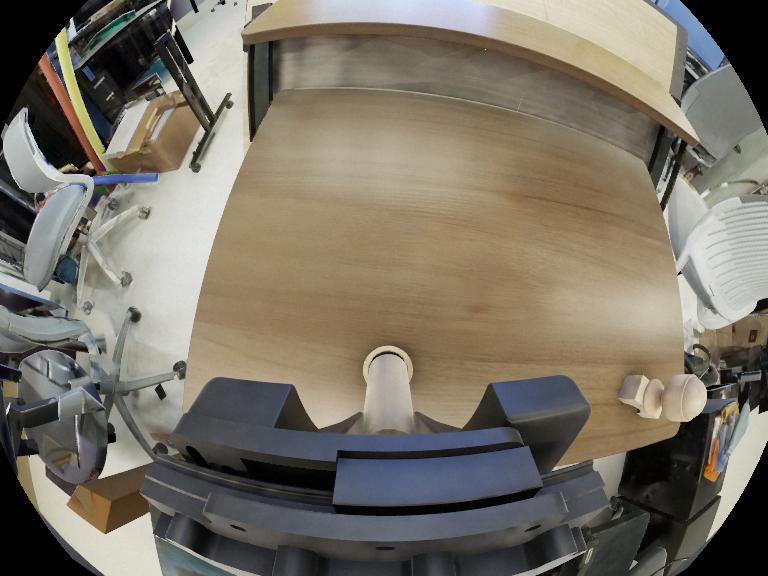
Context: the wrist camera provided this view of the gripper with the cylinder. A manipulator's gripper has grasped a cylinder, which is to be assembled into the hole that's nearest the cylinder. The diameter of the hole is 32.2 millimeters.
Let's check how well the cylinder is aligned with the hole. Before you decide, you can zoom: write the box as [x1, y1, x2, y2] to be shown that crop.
[290, 270, 480, 460]
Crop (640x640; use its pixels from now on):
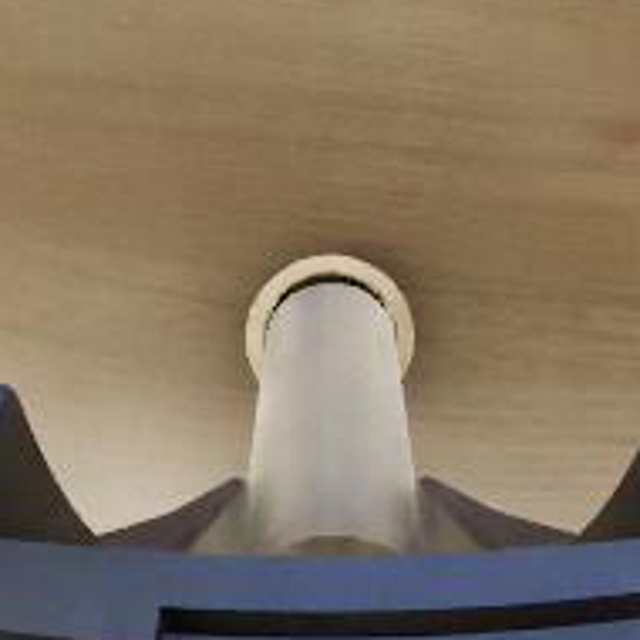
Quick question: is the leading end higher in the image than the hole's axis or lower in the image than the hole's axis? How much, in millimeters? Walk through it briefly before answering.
Leading end at (330,339), hole at (330,337)
Gap along the axis ≈ 10.4 mm
Pushed straight in, it lands at (329,338)
Its miss has a component of 0.5 px toward the bottom of the picture
Scale that way ≈ 4.1 px/mm
Offset = 0.5 / 4.1 = 0.1 mm
So: Lower, 0.1 mm
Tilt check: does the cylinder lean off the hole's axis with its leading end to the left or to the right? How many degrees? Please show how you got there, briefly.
Leading end at (330,339)
50 mm back along its center line: (332,463)
If it were straight, that would be at (336,347)
The difference has a component of 3.7 px to the left
At about 5.54 px/mm, that's 3.7 / 5.54 = 0.7 mm
Its rear end leans asin(0.7 / 50) = 1° that way, so its leading end points to the right
So: Right, 1°
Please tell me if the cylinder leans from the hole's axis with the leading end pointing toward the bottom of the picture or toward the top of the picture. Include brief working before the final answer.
Leading end at (330,339)
50 mm back along its center line: (332,463)
If it were straight, that would be at (336,347)
The difference has a component of 119.0 px toward the bottom of the picture
At about 5.4 px/mm, that's 119.0 / 5.4 = 22.0 mm
Its rear end leans asin(22.0 / 50) = 26° that way, so its leading end points toward the top of the picture
So: Up
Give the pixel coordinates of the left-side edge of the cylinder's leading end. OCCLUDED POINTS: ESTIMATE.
(266,339)
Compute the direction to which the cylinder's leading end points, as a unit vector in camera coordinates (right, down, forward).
[0.01, -0.19, 0.98]
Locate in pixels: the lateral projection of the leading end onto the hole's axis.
(331,339)
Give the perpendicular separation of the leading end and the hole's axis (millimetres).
0.2 mm
